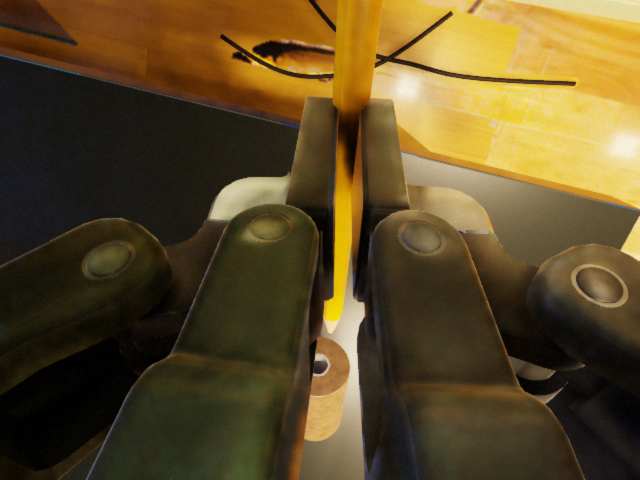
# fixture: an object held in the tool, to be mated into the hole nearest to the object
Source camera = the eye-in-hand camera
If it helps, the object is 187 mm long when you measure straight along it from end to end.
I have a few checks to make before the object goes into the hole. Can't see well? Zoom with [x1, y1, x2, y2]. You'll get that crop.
[260, 260, 390, 390]
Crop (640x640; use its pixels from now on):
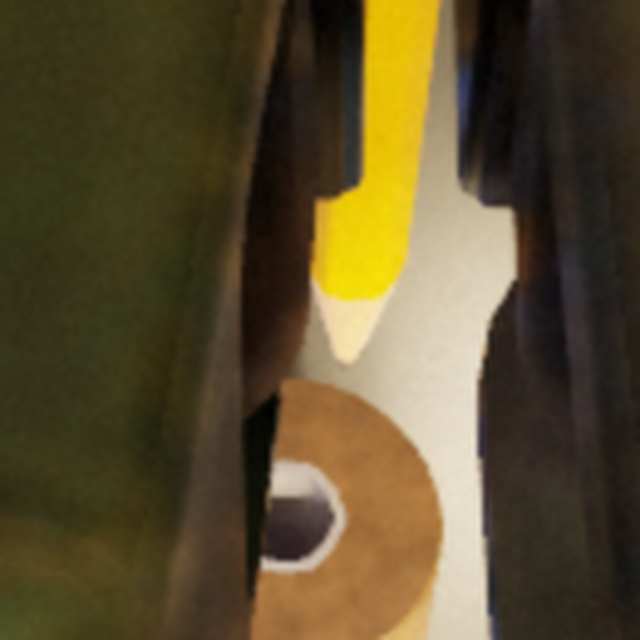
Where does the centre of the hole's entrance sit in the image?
(283, 515)
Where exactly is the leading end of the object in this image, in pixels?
(344, 368)
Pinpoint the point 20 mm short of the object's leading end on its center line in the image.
(356, 235)
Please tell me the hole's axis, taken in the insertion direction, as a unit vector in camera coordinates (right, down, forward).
[-0.03, 0.71, 0.70]
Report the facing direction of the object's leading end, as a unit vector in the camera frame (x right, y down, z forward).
[-0.02, 0.65, 0.76]
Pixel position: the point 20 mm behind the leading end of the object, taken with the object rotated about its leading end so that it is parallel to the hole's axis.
(358, 216)
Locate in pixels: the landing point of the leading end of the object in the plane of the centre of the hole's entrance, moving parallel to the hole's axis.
(338, 427)
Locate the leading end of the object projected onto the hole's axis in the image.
(286, 457)
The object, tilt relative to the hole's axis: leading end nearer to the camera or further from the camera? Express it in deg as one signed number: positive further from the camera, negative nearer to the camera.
+5
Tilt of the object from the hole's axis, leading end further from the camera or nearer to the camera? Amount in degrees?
5 degrees further
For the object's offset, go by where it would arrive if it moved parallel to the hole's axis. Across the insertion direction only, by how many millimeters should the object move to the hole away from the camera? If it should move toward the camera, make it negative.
-8.2 mm
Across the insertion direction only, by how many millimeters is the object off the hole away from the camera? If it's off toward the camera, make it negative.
+8.2 mm
